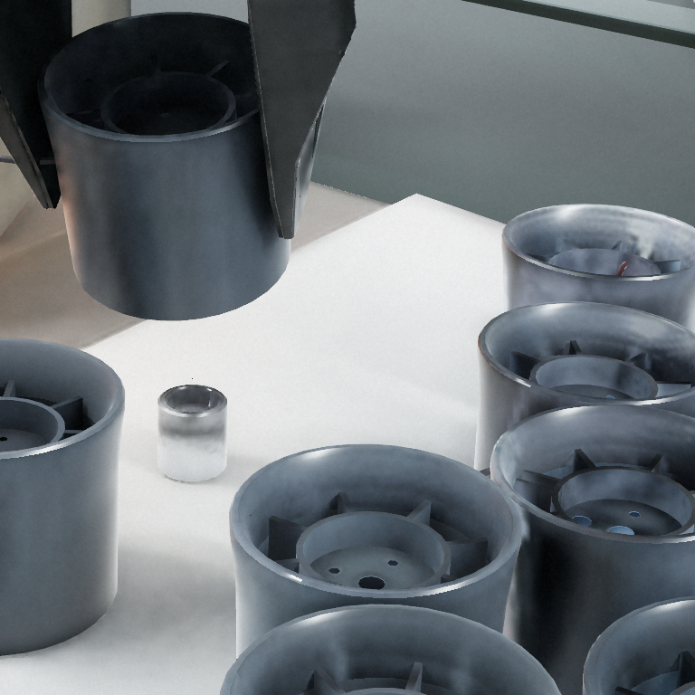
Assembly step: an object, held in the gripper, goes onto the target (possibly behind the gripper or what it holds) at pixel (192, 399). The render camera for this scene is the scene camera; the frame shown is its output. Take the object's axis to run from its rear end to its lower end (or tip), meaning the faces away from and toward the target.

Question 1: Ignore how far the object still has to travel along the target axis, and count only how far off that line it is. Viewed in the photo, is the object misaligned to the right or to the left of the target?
Left
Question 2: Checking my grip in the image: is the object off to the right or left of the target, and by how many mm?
Left, 3 mm
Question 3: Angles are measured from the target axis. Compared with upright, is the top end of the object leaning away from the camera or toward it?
toward
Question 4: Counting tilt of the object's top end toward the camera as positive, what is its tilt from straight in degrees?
13°
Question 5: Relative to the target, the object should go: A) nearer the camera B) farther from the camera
B
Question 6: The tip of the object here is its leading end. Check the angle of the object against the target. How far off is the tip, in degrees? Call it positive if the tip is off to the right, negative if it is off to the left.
+5°
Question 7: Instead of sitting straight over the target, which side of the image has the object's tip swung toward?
Right
